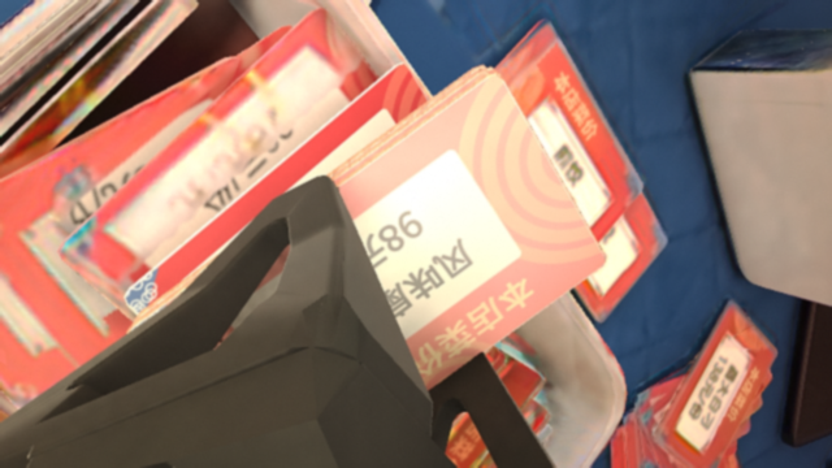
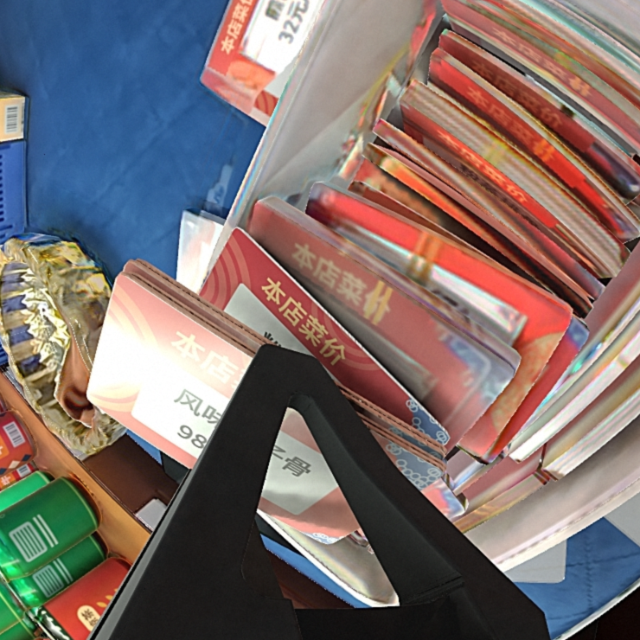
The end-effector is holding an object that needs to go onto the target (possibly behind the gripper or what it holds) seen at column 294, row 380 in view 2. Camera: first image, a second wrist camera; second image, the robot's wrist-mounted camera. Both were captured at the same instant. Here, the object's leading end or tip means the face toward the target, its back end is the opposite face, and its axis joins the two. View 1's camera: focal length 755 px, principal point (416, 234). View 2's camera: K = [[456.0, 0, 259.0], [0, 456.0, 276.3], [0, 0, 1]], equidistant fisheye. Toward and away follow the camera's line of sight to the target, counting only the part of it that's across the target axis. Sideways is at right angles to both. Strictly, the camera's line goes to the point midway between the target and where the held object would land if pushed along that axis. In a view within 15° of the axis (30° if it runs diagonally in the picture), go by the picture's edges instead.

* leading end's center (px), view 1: (379, 280)
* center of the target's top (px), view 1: (333, 251)
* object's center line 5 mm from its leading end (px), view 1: (384, 291)
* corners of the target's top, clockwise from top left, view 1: (116, 297), (404, 55), (499, 216), (264, 444)
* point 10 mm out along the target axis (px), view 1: (351, 260)
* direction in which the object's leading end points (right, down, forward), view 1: [-0.28, -0.41, 0.87]
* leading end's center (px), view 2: (251, 418)
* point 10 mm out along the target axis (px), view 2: (276, 395)
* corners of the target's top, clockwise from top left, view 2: (235, 221), (454, 438), (343, 508), (176, 331)
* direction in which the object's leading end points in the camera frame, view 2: [0.35, -0.47, 0.81]
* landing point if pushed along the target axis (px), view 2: (298, 380)
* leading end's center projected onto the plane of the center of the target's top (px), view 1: (334, 256)
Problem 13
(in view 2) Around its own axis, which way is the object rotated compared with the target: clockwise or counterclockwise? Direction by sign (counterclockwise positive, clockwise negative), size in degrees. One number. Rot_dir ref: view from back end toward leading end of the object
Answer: +2.4
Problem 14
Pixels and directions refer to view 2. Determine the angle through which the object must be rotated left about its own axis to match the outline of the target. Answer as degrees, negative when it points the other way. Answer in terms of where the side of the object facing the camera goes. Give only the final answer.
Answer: -2.4
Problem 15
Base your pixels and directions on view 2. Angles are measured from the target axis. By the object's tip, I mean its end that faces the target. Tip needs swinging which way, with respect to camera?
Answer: Toward the camera.
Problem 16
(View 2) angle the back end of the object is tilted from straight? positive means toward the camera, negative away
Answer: +2.7°
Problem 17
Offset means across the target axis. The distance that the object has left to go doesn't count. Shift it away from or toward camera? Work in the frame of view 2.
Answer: Away
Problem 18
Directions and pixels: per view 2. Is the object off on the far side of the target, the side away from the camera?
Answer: No
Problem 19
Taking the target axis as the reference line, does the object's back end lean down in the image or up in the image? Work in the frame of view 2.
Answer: down
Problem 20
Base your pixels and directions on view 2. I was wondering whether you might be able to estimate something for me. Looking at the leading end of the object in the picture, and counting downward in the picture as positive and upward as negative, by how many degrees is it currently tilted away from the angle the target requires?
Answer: -17.9°
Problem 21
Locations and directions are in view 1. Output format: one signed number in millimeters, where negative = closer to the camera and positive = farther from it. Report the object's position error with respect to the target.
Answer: 0.8
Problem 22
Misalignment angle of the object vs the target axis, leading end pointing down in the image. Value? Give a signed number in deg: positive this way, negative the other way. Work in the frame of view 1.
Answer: -17.1
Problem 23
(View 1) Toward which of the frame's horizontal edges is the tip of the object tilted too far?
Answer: Toward the top edge
